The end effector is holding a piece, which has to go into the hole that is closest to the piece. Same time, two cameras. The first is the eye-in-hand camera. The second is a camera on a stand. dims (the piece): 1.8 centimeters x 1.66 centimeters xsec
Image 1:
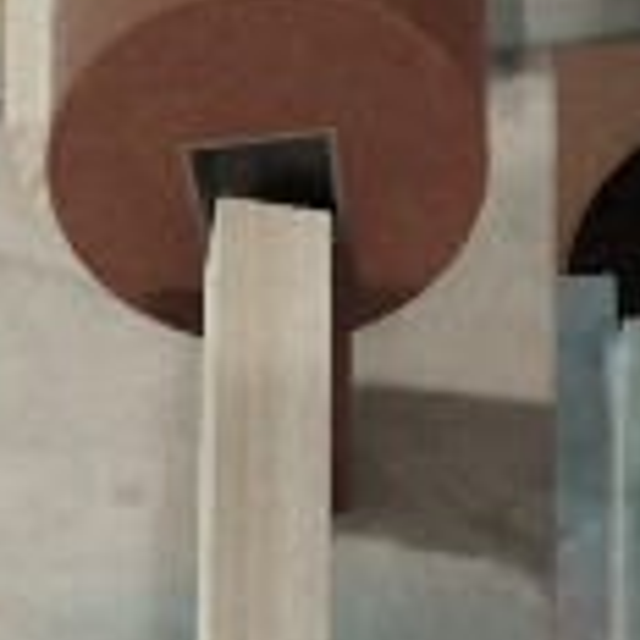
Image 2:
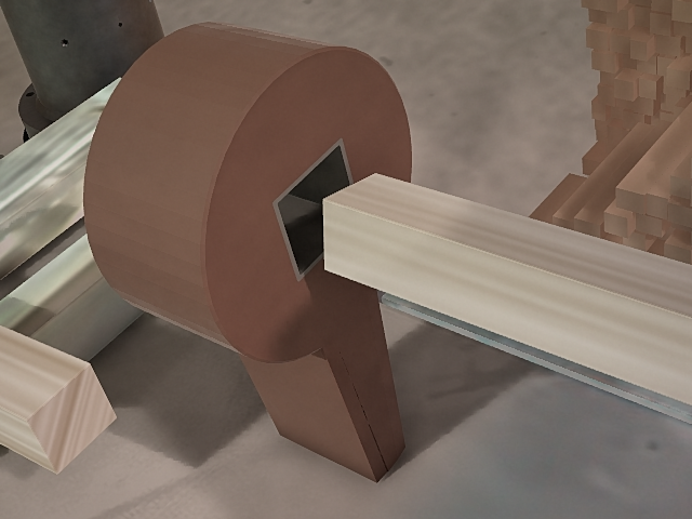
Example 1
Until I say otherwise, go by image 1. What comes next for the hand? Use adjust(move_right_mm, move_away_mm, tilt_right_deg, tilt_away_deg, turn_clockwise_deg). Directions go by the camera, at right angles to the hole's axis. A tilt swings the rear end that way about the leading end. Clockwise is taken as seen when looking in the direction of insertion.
adjust(-0.1, -0.3, 0, 0, -18)
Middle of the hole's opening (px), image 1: (266, 195)
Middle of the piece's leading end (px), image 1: (266, 243)
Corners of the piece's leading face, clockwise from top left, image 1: (219, 194), (332, 211), (310, 288), (204, 273)
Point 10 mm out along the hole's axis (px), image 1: (266, 252)
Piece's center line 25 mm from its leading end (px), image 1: (264, 386)
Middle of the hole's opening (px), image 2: (319, 210)
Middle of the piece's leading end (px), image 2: (349, 220)
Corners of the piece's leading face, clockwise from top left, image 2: (321, 198), (375, 172), (375, 240), (323, 270)
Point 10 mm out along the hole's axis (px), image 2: (355, 221)
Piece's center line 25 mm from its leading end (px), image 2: (446, 252)
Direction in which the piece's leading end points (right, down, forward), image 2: [-0.78, -0.28, 0.56]
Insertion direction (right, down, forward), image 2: [-0.78, -0.27, 0.56]
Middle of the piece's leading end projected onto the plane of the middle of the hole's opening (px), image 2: (320, 211)
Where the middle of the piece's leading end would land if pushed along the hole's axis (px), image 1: (267, 197)
